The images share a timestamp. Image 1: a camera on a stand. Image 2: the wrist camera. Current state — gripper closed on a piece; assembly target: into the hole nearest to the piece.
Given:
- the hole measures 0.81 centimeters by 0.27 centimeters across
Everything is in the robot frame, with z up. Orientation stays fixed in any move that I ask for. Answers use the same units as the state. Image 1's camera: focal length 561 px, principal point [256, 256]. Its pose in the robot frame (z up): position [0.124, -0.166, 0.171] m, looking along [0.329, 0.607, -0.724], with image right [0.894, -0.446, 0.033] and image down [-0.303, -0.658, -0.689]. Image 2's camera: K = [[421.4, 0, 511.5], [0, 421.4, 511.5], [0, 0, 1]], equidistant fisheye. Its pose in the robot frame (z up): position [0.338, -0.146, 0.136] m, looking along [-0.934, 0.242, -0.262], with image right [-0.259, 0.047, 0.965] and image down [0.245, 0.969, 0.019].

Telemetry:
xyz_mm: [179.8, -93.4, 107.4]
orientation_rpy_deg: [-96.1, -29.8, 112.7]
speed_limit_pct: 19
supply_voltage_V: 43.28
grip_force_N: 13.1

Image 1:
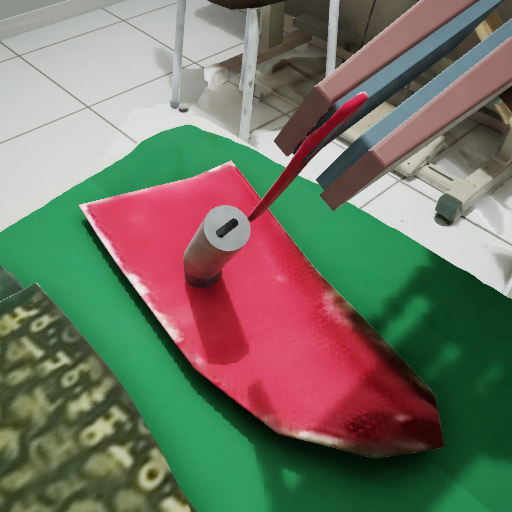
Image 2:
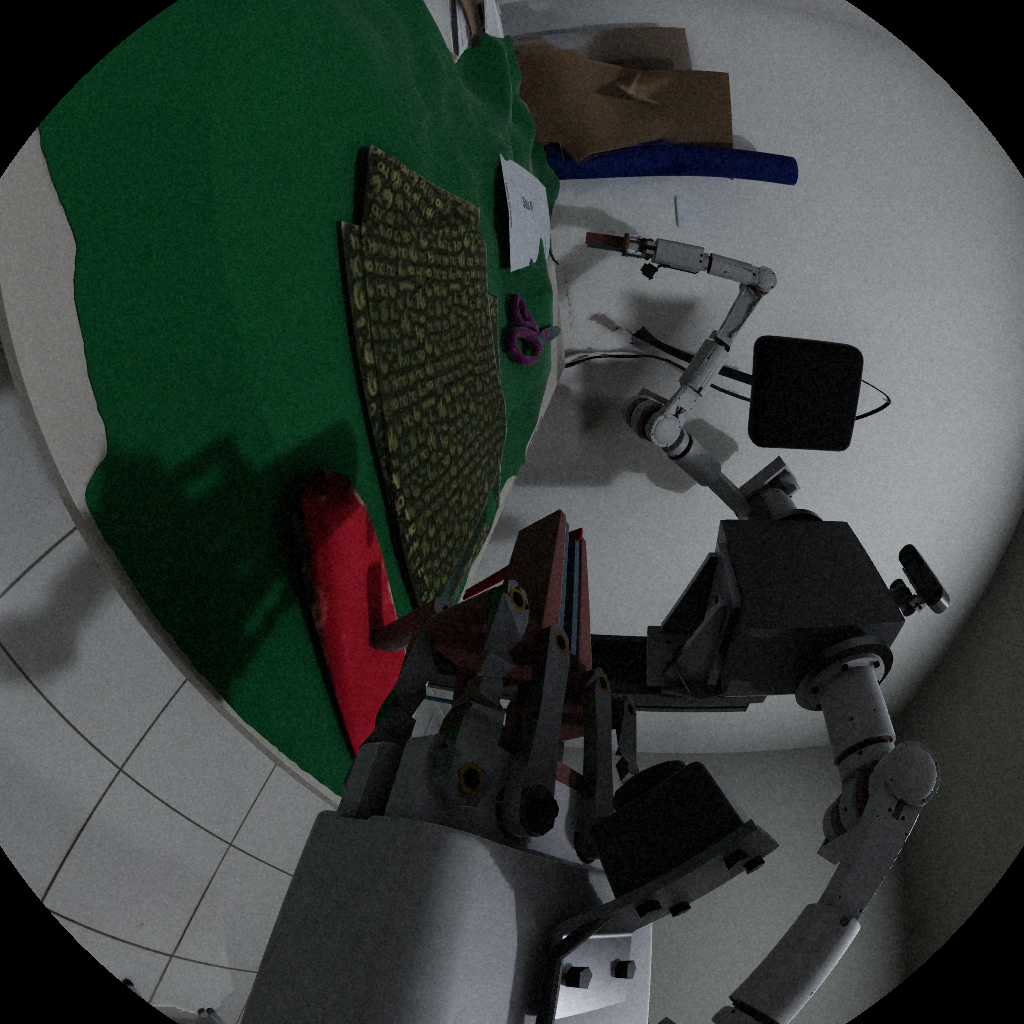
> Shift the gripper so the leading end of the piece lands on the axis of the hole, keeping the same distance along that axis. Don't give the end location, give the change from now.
[-3.5, 2.1, 1.3]

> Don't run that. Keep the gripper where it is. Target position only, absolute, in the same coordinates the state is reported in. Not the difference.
[179.8, -93.4, 107.4]
